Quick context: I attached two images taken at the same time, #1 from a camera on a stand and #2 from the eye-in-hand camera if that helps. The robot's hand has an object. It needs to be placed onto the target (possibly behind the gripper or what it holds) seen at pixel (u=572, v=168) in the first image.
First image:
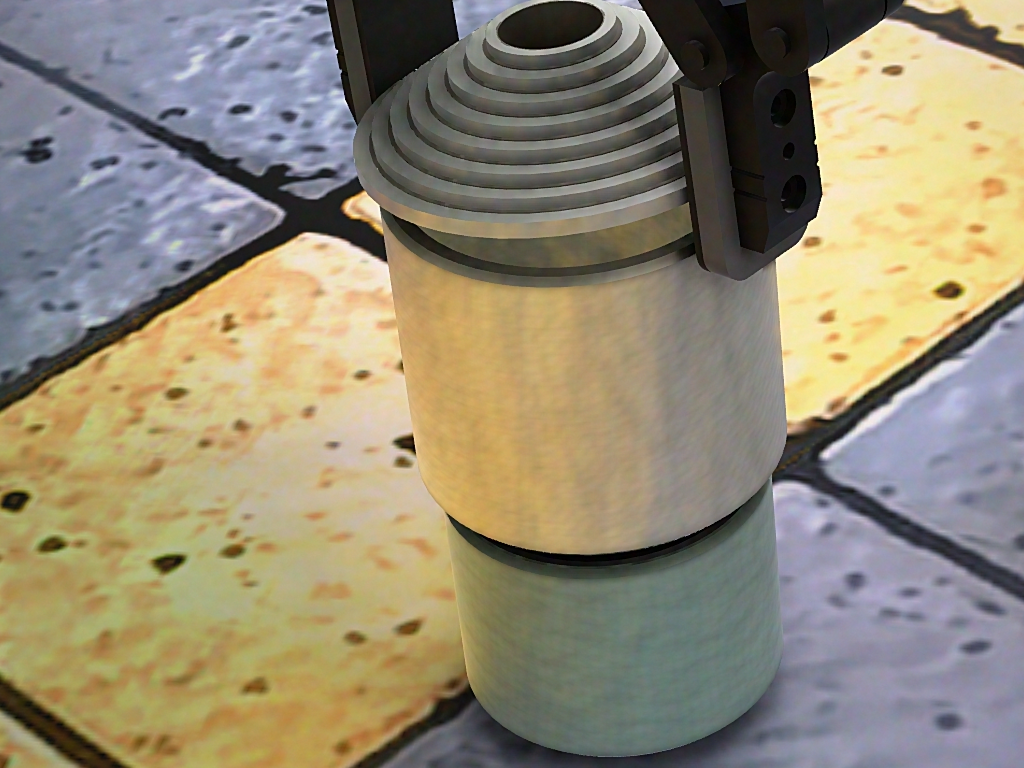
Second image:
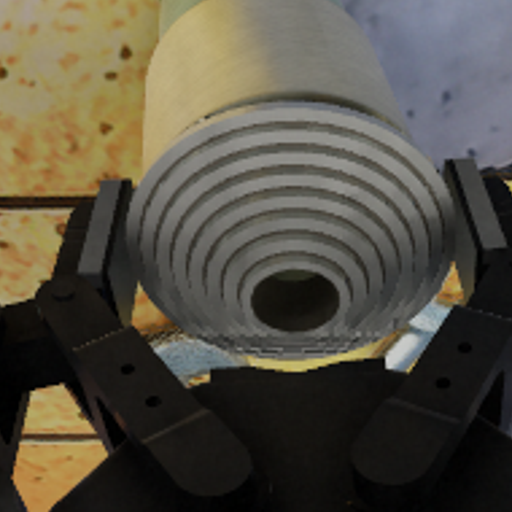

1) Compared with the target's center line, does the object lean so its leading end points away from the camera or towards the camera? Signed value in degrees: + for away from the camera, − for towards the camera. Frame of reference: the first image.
-5
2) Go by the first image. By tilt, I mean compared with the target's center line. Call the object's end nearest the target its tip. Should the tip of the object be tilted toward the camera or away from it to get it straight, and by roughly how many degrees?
Away from the camera, 5°
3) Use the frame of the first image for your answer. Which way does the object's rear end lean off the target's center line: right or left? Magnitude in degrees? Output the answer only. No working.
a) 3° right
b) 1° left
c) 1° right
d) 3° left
d
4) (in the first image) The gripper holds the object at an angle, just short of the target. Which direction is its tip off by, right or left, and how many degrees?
Right, 3 degrees
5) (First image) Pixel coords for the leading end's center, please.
(567, 132)
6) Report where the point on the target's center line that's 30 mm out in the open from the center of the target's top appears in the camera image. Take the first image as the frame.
(556, 21)
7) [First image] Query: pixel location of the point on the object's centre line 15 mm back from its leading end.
(555, 55)
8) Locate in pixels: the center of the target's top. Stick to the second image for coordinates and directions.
(288, 219)
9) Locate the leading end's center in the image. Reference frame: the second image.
(292, 239)
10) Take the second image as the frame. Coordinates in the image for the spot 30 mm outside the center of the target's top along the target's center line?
(307, 307)
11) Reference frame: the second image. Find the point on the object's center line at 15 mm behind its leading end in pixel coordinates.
(294, 283)
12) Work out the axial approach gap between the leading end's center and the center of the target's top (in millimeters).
7
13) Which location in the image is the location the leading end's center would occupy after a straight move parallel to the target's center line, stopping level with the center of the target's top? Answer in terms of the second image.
(287, 219)
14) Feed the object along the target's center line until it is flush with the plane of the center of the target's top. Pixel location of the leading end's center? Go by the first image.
(571, 168)
